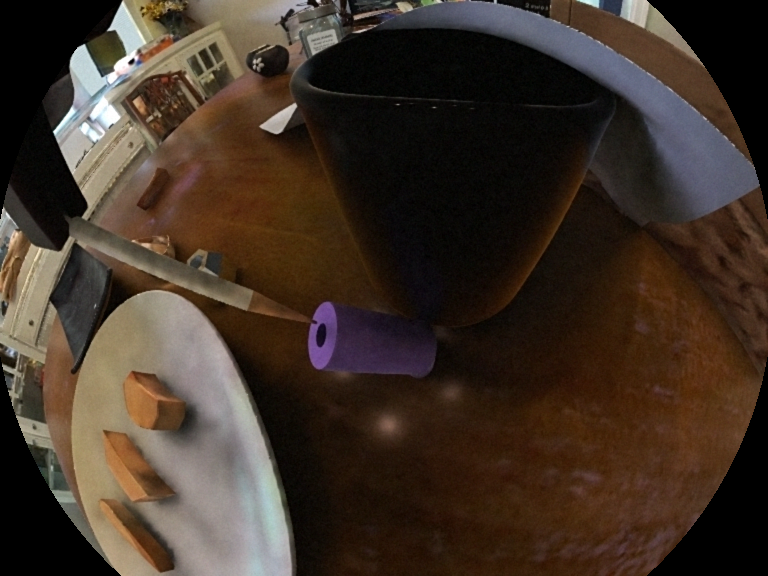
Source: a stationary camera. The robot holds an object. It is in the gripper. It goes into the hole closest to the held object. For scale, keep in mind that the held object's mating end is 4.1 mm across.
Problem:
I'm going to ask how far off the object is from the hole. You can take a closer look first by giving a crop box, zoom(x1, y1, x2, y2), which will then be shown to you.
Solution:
zoom(230, 260, 360, 390)
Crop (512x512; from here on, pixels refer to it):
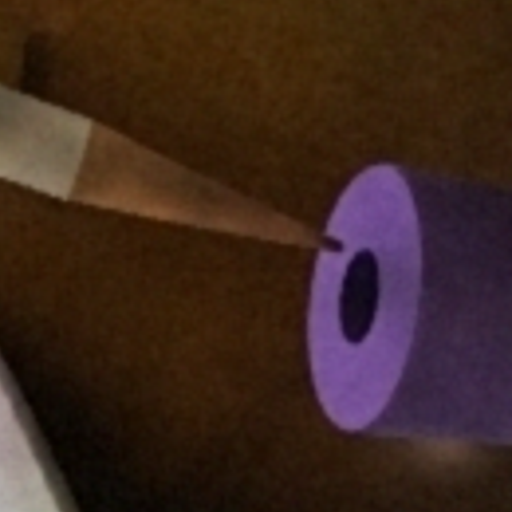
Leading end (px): [341, 248]
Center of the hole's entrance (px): [358, 296]
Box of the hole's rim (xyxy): [339, 248, 379, 344]
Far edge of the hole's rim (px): [340, 292]
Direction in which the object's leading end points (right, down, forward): [0.78, 0.34, 0.53]
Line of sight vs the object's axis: 69 degrees
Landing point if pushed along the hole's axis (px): [363, 251]
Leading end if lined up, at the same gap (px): [336, 293]
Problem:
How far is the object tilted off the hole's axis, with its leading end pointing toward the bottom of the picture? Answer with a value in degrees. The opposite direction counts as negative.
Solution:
7
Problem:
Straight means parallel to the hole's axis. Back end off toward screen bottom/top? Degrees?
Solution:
Toward screen top, 7°
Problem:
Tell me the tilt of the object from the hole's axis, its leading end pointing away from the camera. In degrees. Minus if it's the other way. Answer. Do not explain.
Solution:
-1
